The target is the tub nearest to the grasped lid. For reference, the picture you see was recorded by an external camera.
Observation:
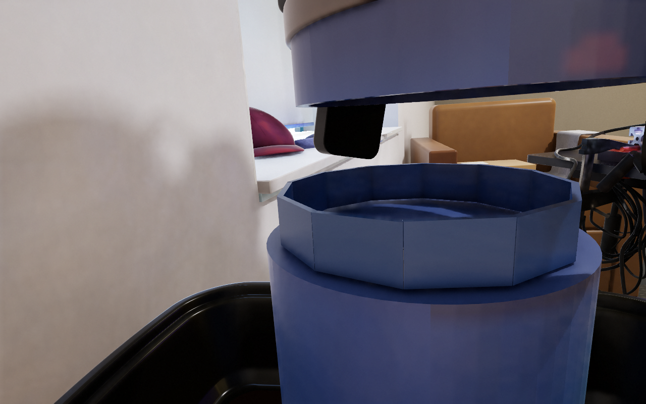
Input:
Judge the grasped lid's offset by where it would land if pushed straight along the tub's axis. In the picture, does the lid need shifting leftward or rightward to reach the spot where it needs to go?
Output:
It needs shifting leftward.
